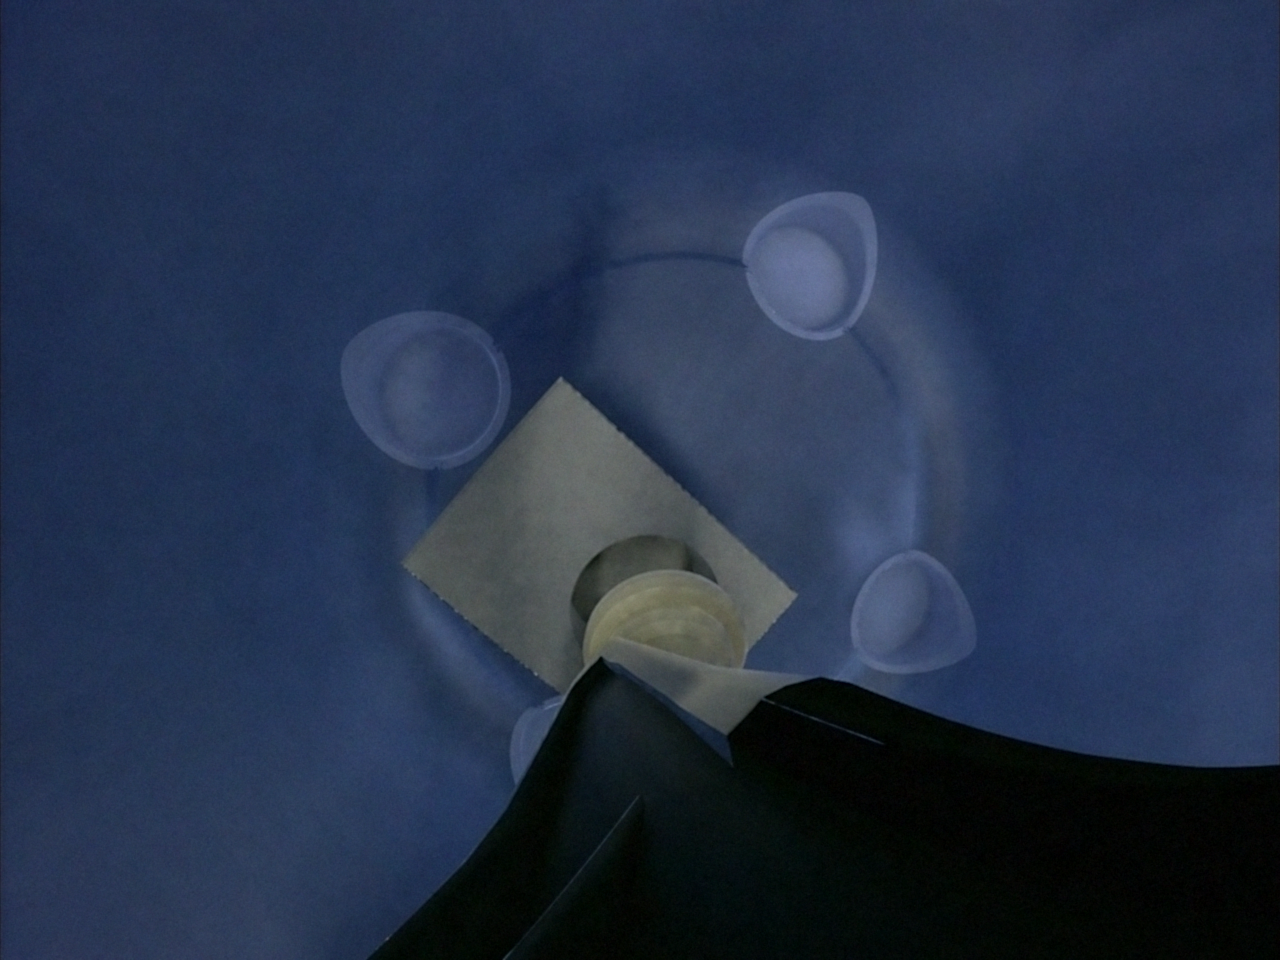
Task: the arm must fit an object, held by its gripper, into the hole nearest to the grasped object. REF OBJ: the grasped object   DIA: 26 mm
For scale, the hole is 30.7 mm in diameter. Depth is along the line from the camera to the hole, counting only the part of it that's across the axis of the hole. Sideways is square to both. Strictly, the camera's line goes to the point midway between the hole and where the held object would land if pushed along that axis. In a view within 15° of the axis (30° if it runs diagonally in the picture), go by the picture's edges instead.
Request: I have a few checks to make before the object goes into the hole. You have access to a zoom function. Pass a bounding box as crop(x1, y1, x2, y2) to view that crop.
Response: crop(530, 440, 820, 730)
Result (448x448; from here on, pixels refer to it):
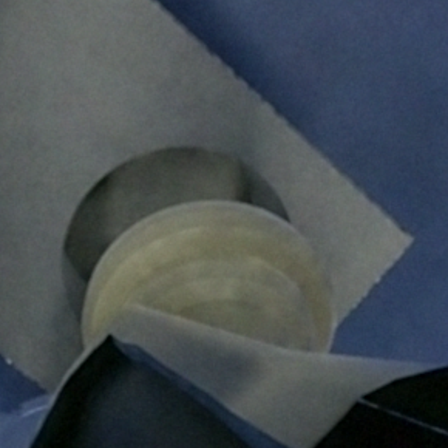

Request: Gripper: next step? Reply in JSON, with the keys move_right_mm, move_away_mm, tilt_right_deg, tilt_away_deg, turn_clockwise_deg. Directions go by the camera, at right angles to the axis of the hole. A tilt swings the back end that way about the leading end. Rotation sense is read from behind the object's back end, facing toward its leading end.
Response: {"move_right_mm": -0.2, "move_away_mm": 1.7, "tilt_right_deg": 8, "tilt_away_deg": -5, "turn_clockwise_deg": 0}
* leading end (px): (208,311)
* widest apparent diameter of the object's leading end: 245 px
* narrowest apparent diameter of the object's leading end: 209 px
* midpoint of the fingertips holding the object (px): (260,351)
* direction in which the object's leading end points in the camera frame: [-0.05, -0.22, 0.97]
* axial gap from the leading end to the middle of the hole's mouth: 21.5 mm
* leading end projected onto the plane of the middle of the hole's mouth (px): (175,250)
